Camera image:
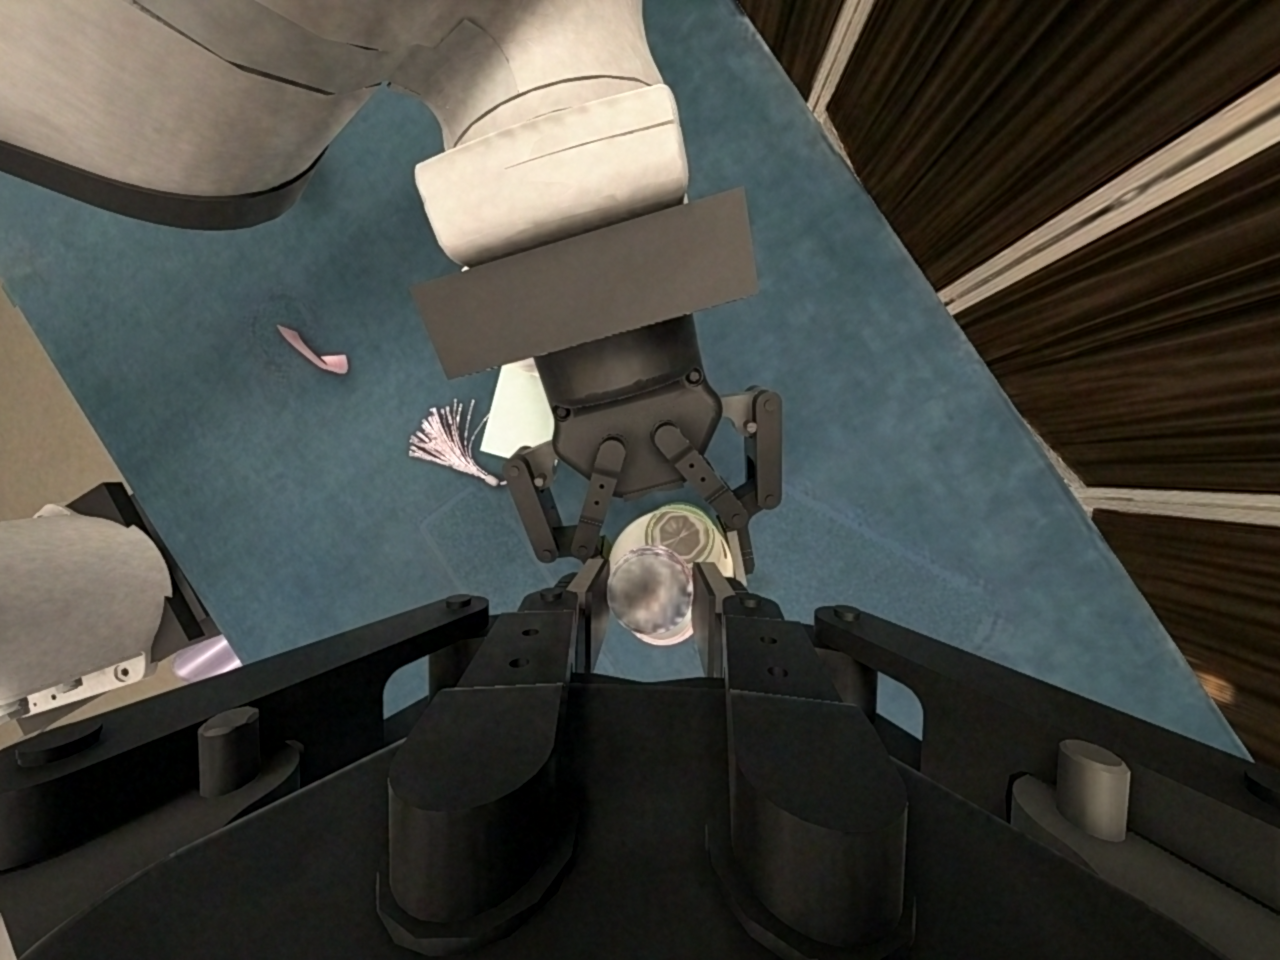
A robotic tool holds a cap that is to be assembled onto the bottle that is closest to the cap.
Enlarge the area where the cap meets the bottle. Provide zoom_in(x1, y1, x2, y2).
zoom_in(510, 450, 730, 670)
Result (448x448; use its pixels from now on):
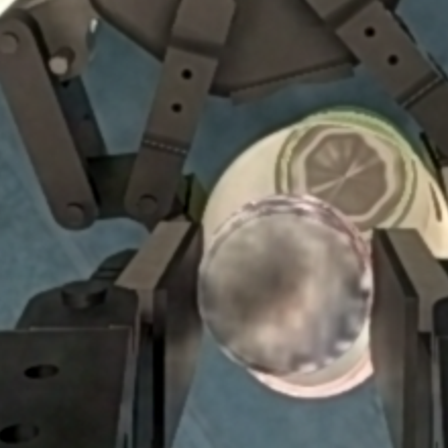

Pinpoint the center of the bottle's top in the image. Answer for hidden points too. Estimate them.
[306, 323]

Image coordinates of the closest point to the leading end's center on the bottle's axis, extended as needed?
[306, 335]

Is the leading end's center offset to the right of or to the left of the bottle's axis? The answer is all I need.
left

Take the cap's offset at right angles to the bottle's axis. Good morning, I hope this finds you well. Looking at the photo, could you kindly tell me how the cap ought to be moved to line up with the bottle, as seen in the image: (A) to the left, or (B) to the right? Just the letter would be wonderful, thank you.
B

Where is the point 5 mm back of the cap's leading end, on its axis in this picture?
[287, 287]

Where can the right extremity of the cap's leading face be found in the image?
[373, 286]

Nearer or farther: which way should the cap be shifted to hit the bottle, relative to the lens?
Farther

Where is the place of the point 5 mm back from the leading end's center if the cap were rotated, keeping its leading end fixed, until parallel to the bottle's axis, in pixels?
[286, 287]

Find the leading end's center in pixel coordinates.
[287, 278]

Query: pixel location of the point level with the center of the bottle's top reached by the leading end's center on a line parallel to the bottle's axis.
[288, 269]
